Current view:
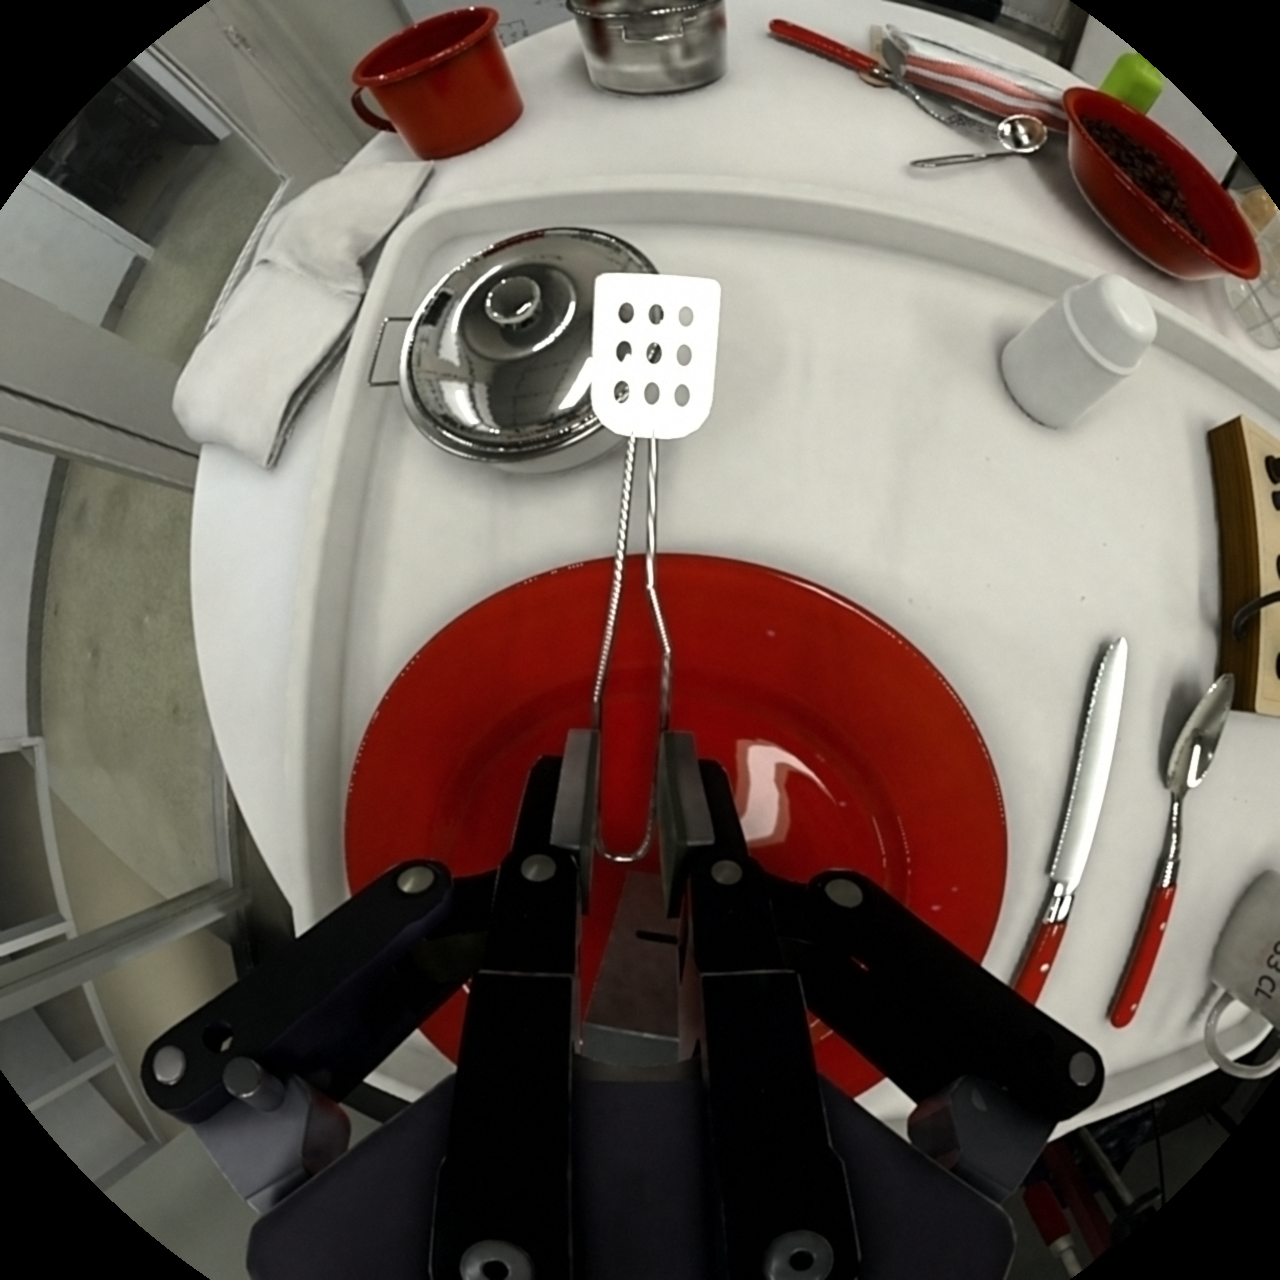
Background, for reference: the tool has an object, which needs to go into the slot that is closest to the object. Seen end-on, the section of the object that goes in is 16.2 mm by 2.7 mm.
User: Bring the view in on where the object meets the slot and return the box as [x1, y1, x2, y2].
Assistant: [460, 630, 880, 1050]
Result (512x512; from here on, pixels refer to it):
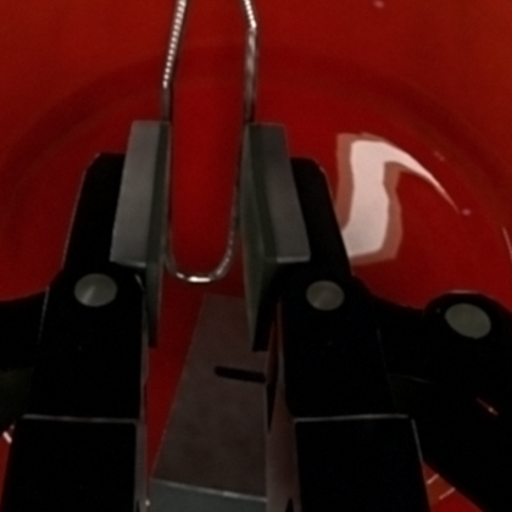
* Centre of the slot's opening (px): (250, 376)
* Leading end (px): (196, 282)
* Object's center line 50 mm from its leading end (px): (212, 61)
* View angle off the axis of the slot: 42°
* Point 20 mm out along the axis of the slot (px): (260, 314)
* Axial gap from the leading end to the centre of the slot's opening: 23 mm
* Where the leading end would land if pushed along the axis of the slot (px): (190, 354)
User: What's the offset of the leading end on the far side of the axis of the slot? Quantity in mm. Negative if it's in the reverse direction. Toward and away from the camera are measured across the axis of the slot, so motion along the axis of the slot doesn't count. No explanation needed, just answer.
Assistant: 5
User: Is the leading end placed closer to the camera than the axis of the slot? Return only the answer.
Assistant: No
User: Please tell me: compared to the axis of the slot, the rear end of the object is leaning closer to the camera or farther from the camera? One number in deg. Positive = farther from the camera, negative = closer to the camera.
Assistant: 1
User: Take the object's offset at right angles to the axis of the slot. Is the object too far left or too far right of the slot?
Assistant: left
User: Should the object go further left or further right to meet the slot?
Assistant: right
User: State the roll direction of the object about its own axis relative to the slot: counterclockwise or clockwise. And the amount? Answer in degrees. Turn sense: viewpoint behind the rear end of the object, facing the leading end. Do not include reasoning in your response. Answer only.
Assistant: Counterclockwise, 10°
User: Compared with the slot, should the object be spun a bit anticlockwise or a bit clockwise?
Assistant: clockwise
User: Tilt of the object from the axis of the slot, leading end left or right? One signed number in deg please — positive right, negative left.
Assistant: 0
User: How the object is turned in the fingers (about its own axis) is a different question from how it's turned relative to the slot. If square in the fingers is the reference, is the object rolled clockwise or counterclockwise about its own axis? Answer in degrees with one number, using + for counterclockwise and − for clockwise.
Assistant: -1
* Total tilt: 1°
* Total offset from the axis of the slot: 15 mm
